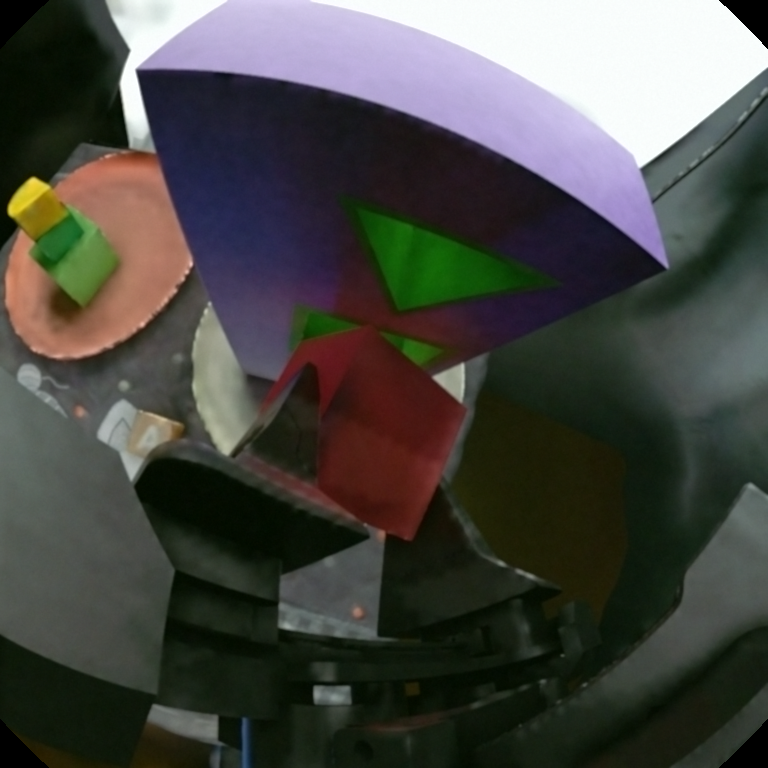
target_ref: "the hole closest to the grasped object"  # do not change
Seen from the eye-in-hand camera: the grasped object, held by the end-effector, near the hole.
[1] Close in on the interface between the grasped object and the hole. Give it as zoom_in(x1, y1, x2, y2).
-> zoom_in(230, 200, 570, 540)
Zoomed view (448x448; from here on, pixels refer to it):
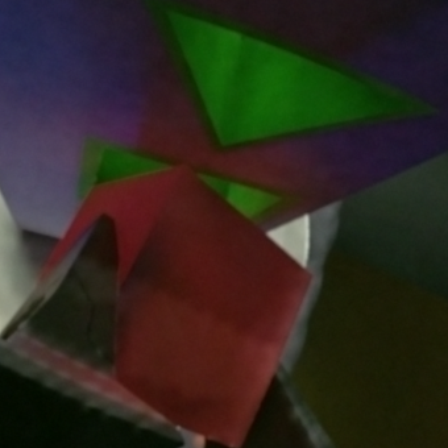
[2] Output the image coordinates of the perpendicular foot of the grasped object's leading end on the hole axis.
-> (166, 232)
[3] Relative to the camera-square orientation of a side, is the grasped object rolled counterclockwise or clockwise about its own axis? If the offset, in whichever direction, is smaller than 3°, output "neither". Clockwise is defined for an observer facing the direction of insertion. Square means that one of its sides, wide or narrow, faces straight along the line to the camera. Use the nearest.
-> clockwise
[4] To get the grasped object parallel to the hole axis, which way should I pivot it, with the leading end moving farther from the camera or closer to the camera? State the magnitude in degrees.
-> closer, 4°
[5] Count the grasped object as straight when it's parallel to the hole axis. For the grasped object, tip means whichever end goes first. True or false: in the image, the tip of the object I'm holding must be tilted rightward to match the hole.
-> False
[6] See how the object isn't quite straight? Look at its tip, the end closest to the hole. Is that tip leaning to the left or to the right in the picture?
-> Right
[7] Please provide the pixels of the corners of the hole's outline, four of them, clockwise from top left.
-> (102, 148), (282, 198), (221, 232), (90, 199)
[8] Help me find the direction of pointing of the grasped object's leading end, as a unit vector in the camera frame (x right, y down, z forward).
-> [0.42, -0.85, 0.30]
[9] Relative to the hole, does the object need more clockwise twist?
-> No.
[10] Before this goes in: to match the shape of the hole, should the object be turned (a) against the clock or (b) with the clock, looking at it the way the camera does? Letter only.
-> a
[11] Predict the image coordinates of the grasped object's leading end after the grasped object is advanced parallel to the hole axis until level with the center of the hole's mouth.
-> (203, 190)
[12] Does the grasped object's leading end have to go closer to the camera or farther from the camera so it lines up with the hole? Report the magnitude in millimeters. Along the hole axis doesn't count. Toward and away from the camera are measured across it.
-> farther, 12.6 mm
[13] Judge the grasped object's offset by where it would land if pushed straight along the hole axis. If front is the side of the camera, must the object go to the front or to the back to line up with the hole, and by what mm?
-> To the back, 12.6 mm.
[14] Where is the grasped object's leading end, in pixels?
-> (196, 227)
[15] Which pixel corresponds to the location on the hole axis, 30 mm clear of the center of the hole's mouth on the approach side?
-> (154, 292)
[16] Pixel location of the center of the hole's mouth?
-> (173, 198)
